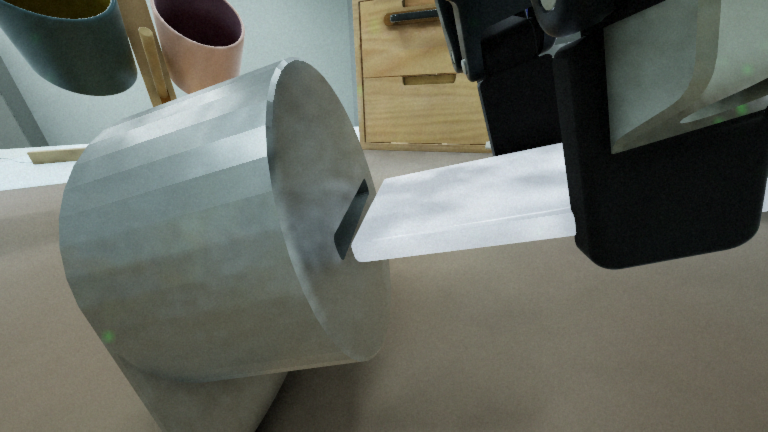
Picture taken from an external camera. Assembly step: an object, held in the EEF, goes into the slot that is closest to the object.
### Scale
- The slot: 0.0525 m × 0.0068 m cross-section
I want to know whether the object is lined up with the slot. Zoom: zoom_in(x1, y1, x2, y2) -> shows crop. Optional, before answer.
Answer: zoom_in(250, 60, 560, 370)
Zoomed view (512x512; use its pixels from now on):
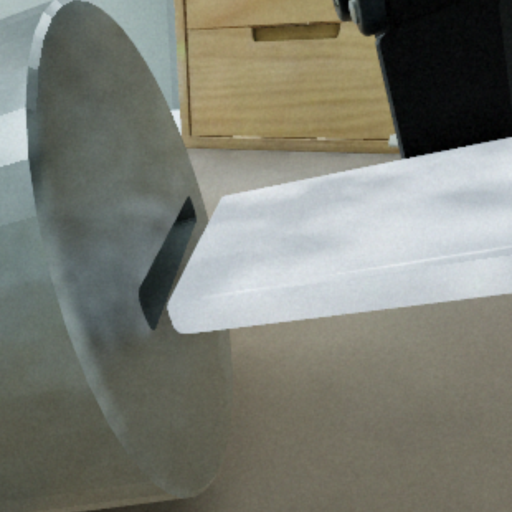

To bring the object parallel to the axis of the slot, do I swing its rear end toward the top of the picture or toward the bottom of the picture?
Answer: up

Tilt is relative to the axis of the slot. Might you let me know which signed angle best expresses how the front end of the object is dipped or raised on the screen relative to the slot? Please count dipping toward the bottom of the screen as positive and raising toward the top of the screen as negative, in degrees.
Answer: -3°

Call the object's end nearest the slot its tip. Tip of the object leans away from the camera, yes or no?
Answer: Yes

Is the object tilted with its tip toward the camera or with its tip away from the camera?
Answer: It's tilted 4° with its tip away from the camera.

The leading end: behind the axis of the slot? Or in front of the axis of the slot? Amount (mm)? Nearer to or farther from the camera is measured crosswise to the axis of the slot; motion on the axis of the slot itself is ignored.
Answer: 0.5 mm behind

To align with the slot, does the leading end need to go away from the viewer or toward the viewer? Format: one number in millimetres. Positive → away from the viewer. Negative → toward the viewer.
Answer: -0.5

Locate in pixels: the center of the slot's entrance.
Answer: [176, 244]

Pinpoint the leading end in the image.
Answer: [202, 248]

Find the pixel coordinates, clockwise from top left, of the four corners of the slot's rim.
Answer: [189, 193], [197, 218], [152, 336], [135, 294]

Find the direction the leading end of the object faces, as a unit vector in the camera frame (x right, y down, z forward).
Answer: [-0.96, 0.16, 0.23]

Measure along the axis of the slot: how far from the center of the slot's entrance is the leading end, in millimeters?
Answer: 4.8 mm

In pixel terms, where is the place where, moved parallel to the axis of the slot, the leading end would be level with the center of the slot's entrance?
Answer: [179, 253]

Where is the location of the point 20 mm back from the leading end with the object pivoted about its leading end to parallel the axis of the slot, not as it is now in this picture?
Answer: [304, 223]

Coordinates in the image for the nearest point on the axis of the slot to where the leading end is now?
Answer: [199, 238]
